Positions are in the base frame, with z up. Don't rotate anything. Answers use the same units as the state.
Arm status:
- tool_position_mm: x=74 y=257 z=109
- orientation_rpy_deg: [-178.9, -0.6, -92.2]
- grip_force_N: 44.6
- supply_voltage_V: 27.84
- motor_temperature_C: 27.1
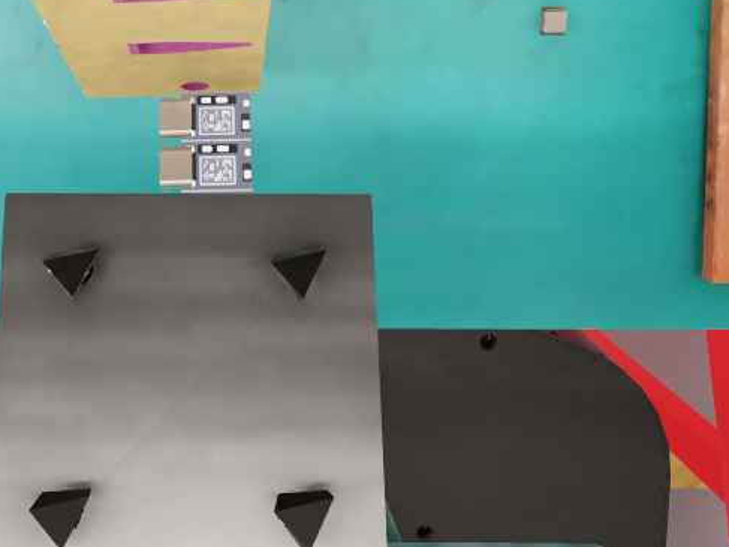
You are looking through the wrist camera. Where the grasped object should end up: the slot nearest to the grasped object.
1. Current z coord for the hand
109
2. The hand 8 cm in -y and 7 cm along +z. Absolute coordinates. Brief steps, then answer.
Now at x=74 y=257 z=109
Move by x=0 y=-80 z=70
x: 74 + 0 = 74
y: 257 - 80 = 177
z: 109 + 70 = 179
Final answer: x=74 y=177 z=179
